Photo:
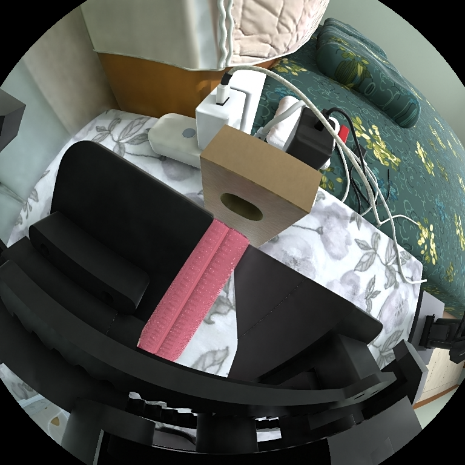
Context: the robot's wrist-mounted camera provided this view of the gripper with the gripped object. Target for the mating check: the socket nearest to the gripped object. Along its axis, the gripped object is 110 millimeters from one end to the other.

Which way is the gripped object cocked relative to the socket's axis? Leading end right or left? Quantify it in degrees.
2° right
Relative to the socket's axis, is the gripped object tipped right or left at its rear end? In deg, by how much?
2° left
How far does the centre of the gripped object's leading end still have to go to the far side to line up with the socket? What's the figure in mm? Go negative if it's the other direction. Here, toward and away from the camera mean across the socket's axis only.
8.5
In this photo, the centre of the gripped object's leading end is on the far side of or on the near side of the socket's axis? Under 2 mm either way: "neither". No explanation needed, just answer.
near side
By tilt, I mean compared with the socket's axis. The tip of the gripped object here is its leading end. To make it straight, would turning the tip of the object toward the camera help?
No
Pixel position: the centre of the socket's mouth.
(241, 207)
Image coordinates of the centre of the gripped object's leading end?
(228, 228)
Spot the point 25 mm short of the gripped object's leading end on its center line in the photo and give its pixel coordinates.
(205, 267)
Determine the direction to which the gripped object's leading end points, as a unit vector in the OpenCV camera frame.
[0.51, -0.86, 0.10]
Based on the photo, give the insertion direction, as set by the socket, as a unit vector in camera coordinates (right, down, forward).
[0.46, -0.85, 0.25]
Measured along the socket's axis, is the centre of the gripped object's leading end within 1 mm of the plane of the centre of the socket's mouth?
no
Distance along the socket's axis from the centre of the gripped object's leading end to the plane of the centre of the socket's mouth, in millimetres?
17.4 mm
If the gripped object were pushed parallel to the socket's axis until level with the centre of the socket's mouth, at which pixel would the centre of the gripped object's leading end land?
(243, 202)
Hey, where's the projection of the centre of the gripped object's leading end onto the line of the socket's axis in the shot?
(228, 232)
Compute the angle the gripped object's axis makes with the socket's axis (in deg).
9
